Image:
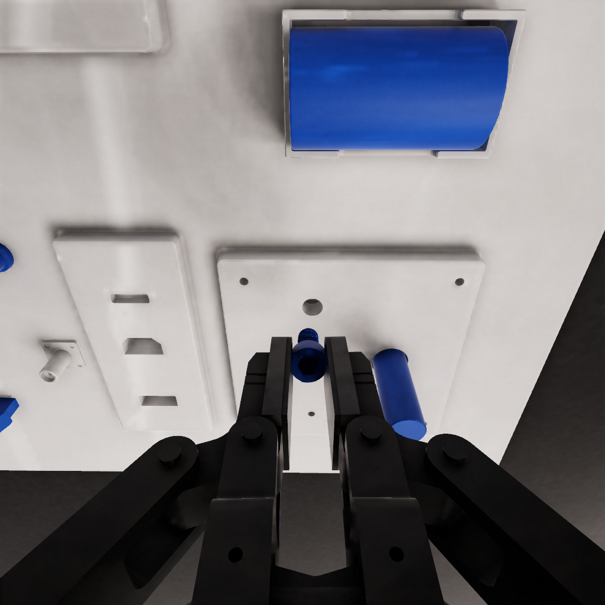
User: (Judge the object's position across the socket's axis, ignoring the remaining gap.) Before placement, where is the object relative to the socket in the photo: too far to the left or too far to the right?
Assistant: It's too far to the left.
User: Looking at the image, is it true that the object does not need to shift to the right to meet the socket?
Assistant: No
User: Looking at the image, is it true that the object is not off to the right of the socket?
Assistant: Yes
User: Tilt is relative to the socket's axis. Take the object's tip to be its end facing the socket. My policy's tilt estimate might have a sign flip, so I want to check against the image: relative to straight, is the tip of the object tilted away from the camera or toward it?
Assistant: The tip is tilted away from the camera.
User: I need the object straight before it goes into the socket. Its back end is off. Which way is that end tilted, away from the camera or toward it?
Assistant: Toward the camera.
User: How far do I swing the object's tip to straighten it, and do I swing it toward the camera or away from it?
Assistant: 20°, toward the camera
